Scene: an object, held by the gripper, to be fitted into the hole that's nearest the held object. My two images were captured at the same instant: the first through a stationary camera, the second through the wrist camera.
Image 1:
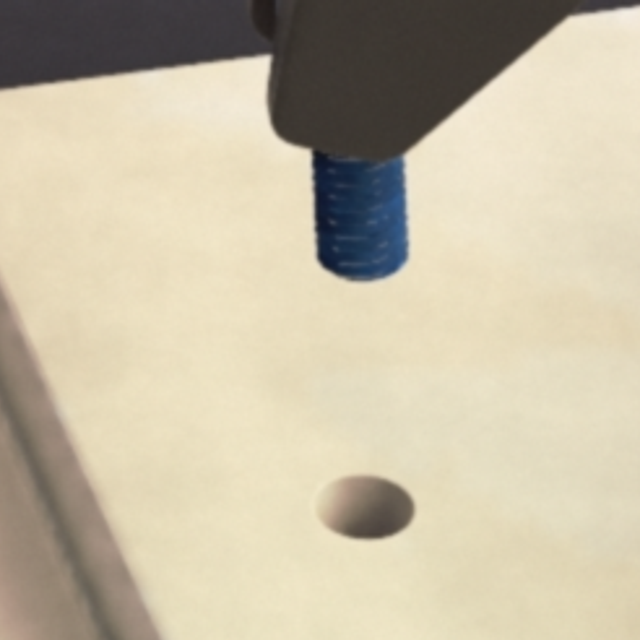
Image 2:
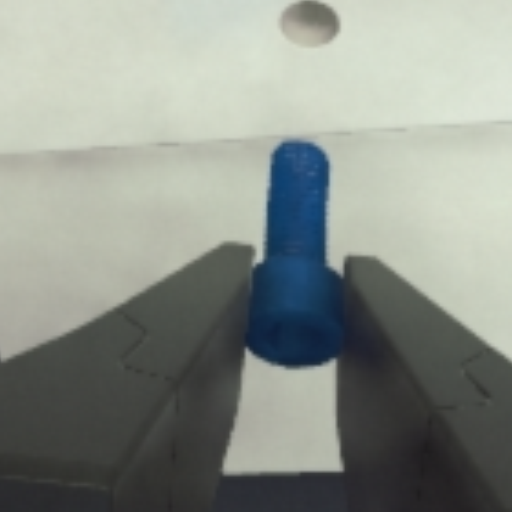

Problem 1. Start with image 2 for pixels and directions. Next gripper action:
Swing the object's rear end 6° to the near side, pivoting on its leading end. Move the object 1.8 mm to the near side. Then guide it straight in.
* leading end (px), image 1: (362, 257)
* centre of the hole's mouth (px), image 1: (363, 505)
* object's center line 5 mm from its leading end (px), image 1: (360, 209)
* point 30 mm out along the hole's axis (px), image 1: (385, 233)
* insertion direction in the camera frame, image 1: [-0.07, 0.75, 0.66]
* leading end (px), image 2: (300, 159)
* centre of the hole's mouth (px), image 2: (309, 25)
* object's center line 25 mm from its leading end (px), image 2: (295, 319)
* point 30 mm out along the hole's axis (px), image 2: (300, 162)
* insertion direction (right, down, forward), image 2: [0.07, -0.55, 0.83]
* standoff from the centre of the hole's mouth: 27.6 mm
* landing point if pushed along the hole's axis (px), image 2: (308, 34)
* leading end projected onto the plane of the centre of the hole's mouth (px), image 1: (344, 506)

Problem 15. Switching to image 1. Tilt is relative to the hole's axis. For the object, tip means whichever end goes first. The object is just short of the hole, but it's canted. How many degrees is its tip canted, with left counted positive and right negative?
-5°

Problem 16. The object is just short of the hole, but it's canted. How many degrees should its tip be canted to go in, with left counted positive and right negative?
+5°

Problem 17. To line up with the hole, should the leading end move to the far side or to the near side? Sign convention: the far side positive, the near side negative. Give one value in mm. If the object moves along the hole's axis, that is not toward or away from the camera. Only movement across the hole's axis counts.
0.3
